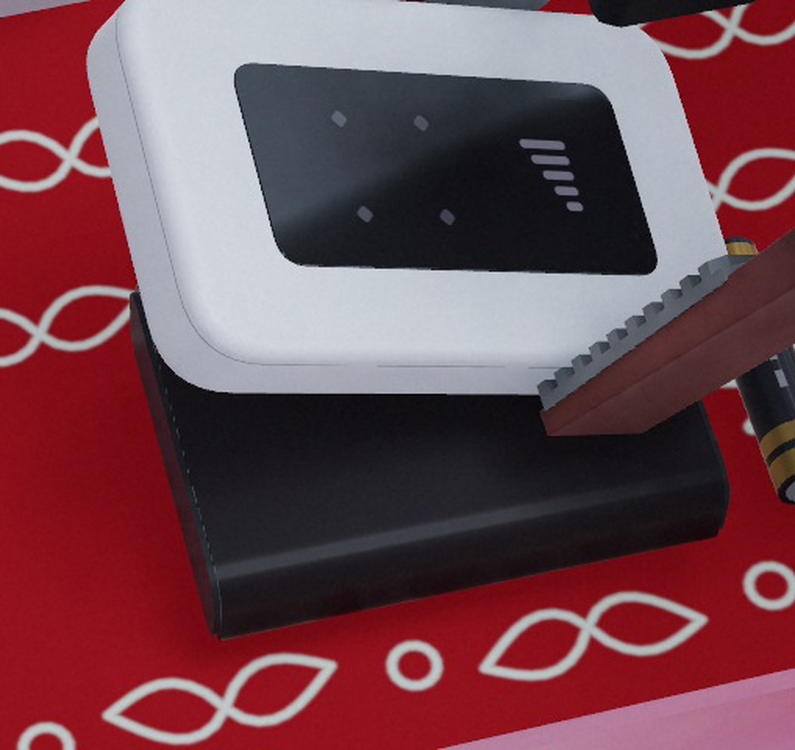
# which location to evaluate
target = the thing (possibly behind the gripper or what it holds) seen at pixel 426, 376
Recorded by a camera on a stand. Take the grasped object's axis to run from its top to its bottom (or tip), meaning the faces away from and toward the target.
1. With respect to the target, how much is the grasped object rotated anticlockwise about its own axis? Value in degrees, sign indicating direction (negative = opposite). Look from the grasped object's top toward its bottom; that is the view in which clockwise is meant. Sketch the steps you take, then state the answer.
Across its bottom, its midline runs from [351, 43] to [448, 398]
Matched to the target, that would run from [357, 44] to [441, 398]
So it's rolled about 2° anticlockwise
Answer: +2

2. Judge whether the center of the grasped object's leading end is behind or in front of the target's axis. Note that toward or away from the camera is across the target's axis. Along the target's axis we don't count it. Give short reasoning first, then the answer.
Bottom at [398, 217], target at [426, 376]
Gap along the axis ≈ 25.7 mm
Pushed straight on, it lands at [390, 315]
Its miss has a component of 57.4 px away from the viewer
Scale that way ≈ 5.65 px/mm
Offset = 57.4 / 5.65 = 10.2 mm
Answer: Behind

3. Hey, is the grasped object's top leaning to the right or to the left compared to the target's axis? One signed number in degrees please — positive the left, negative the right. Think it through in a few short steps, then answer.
Bottom at [398, 217]
10 mm back along its center line: [435, 185]
If it were straight, that would be at [402, 177]
The difference has a component of 33.7 px to the right
At about 7.05 px/mm, that's 33.7 / 7.05 = 4.8 mm
Its top leans asin(4.8 / 10) = 29° that way, so its bottom points to the left
Answer: -29

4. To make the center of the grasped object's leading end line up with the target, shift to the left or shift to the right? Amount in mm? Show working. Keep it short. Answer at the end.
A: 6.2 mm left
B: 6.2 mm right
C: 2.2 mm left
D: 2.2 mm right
Bottom at [398, 217], target at [426, 376]
Gap along the axis ≈ 25.7 mm
Pushed straight on, it lands at [390, 315]
Its miss has a component of 41.8 px to the left
Scale that way ≈ 6.72 px/mm
Offset = 41.8 / 6.72 = 6.2 mm
Answer: B
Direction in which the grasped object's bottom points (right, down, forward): [-0.50, 0.43, 0.75]
